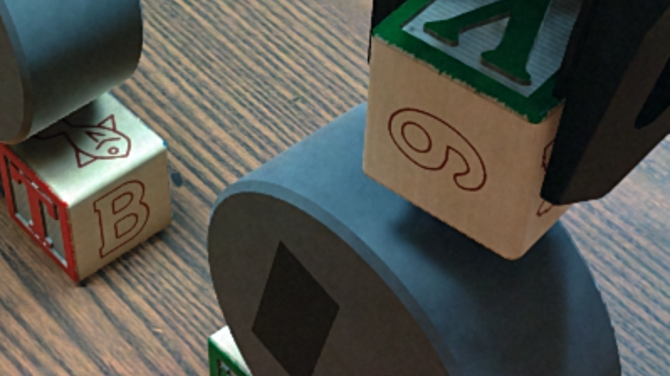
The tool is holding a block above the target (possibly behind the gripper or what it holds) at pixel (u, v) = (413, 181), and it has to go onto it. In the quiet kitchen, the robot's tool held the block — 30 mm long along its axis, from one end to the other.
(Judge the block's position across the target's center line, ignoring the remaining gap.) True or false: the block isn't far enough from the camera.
True
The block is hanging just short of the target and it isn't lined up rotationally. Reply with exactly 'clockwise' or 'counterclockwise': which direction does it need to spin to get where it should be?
clockwise
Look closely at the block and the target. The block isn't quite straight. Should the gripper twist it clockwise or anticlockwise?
clockwise
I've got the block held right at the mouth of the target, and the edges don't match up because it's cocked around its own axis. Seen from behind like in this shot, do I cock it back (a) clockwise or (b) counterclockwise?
a
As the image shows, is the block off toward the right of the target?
Yes
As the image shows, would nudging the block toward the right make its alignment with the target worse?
Yes
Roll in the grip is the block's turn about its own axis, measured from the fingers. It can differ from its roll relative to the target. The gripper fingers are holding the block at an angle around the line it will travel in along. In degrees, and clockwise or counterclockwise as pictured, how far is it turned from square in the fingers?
8 degrees, counterclockwise
